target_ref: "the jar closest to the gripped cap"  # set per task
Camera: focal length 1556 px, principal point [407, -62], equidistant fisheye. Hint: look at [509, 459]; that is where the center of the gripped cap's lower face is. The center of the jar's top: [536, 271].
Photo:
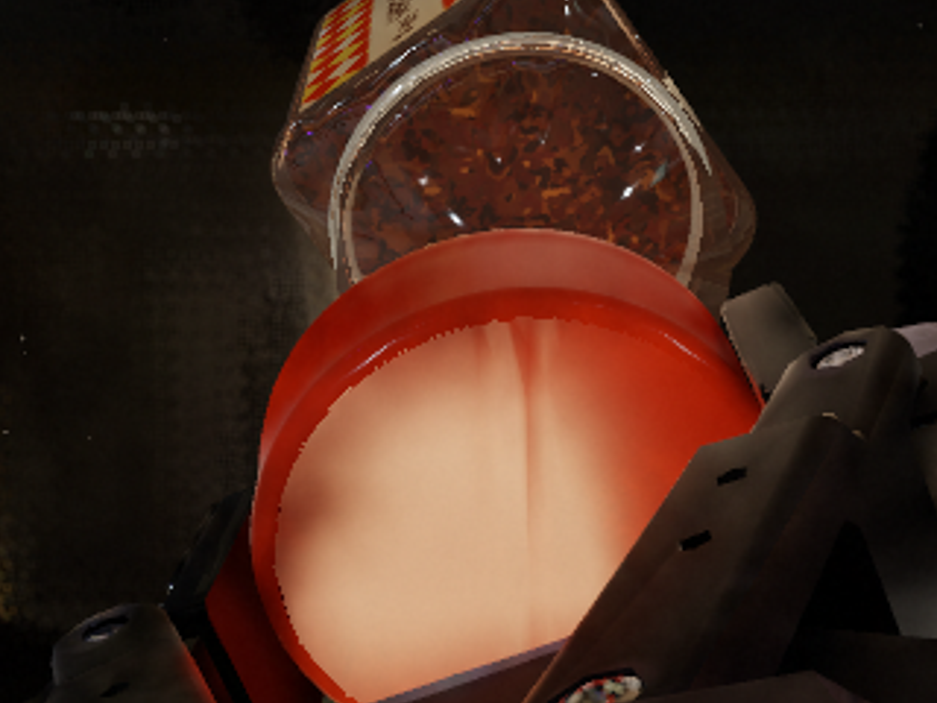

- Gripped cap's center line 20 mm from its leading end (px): [523, 541]
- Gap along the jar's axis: 24.7 mm
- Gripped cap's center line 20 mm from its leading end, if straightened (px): [522, 541]
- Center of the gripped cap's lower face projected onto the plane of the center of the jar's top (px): [497, 378]
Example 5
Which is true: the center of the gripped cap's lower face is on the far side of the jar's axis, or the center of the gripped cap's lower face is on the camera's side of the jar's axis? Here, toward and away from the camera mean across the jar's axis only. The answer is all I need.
Far side
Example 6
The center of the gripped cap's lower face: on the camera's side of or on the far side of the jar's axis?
Far side
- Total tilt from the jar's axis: 0.4°
